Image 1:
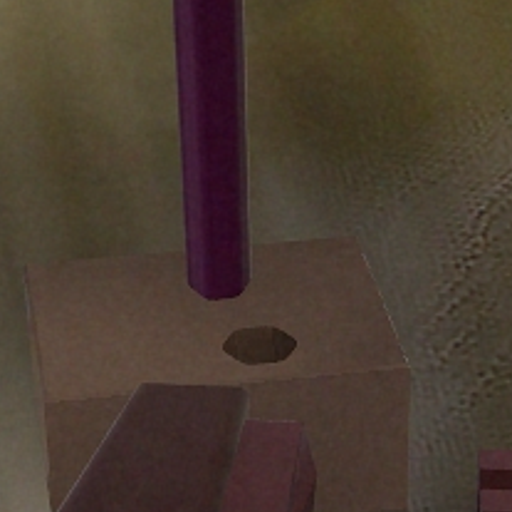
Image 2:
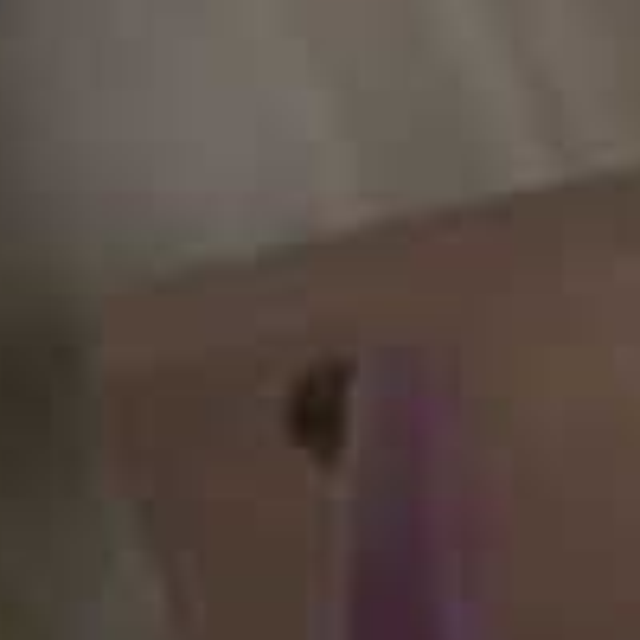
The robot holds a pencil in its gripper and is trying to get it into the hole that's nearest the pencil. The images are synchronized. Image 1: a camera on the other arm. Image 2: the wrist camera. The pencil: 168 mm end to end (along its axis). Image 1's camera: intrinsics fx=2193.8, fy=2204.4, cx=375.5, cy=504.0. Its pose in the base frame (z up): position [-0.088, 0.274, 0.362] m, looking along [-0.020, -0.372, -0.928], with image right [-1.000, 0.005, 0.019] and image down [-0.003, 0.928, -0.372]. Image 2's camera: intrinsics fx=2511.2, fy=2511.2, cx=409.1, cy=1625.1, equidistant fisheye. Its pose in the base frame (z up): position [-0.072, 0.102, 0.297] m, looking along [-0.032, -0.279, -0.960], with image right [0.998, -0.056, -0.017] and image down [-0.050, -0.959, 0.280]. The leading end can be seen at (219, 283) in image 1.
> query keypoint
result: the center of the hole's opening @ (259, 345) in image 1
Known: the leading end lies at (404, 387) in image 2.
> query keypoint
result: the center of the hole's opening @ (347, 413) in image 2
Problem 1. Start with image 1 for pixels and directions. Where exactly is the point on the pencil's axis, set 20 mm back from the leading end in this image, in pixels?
(214, 153)

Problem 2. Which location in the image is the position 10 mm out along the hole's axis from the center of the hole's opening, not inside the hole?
(258, 280)

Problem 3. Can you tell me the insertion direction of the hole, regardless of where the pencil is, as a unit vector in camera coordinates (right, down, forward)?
[-0.01, 0.82, 0.57]

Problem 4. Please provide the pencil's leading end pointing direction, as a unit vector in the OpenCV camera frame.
[-0.02, 0.72, 0.69]

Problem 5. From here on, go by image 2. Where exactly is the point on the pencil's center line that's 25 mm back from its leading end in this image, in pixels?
(405, 466)

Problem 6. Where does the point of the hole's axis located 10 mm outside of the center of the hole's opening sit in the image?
(346, 460)

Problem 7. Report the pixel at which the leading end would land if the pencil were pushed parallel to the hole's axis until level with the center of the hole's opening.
(401, 326)

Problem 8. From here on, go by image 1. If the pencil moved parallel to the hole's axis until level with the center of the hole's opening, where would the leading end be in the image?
(222, 373)

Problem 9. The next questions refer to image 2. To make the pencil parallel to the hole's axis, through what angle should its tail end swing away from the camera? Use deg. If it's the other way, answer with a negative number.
9

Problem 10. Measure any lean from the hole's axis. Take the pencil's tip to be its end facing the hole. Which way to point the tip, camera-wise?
Toward the camera.

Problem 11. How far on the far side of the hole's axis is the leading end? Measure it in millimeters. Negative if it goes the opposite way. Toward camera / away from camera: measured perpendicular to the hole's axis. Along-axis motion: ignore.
-8

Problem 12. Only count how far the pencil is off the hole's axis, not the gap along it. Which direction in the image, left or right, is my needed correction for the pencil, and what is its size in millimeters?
Left, 4 mm

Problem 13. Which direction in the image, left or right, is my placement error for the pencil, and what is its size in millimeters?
Right, 4 mm
